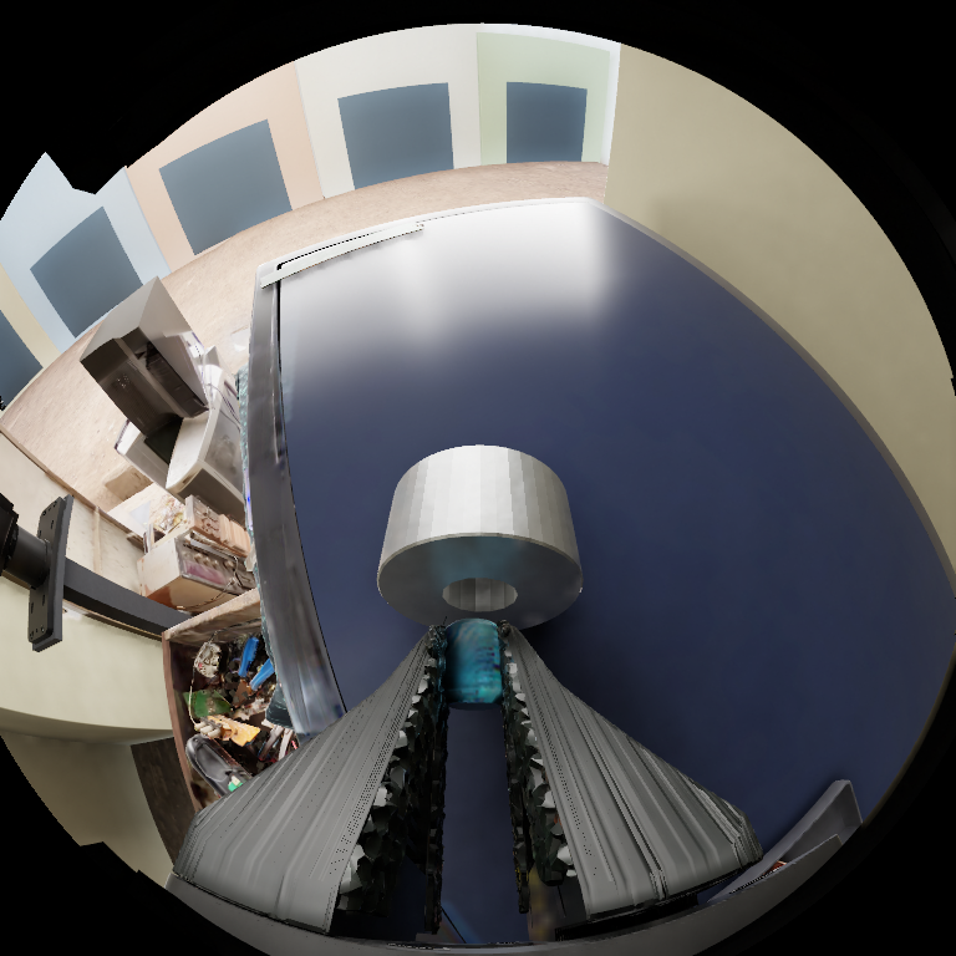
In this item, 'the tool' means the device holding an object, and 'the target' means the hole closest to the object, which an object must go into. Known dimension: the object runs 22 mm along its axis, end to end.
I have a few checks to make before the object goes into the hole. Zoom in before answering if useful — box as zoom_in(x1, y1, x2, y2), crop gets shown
zoom_in(380, 520, 610, 750)
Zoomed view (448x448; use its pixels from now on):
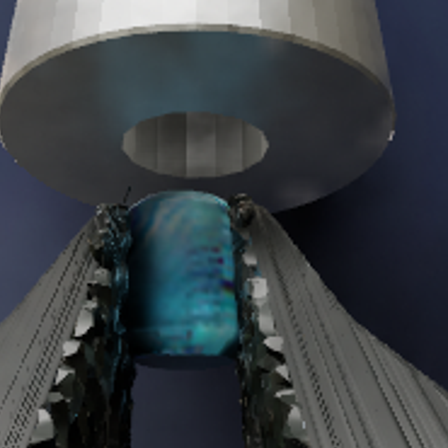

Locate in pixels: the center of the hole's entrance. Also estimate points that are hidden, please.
x=195, y=147

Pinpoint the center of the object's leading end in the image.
x=182, y=208

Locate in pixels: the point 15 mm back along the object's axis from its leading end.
x=181, y=310

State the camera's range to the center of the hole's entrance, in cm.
10.5 cm

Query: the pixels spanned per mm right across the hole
7.0

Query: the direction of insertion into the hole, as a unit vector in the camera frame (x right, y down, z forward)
[0.01, -0.70, 0.72]

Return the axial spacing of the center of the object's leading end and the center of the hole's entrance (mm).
9 mm

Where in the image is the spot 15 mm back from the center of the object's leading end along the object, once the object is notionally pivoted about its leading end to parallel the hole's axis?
x=181, y=311

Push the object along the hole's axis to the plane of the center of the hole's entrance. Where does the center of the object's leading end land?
x=183, y=153

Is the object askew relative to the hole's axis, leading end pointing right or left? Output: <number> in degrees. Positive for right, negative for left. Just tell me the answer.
0

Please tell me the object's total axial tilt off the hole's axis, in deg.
1°
